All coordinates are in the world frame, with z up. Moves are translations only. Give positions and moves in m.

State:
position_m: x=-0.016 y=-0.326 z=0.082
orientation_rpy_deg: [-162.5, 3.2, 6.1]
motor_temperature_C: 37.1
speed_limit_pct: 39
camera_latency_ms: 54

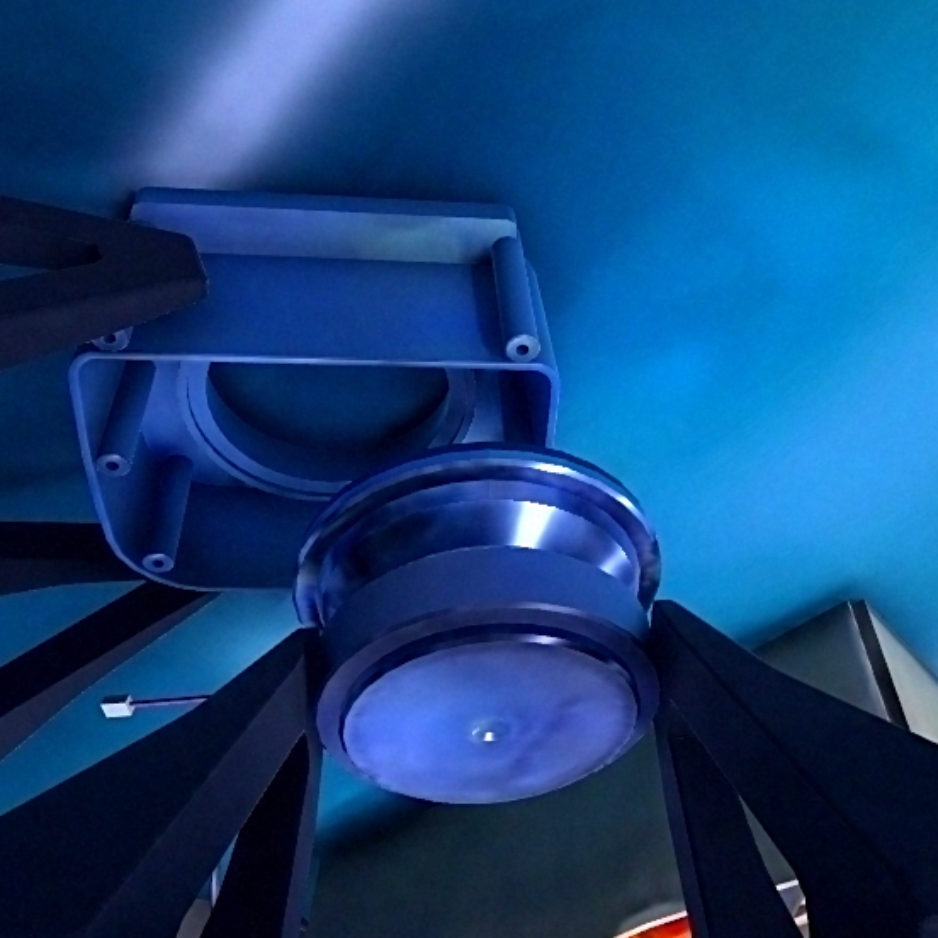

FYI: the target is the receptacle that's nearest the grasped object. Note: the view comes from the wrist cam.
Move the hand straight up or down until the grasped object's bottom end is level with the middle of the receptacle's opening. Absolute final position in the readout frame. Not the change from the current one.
x=-0.016 y=-0.326 z=0.049
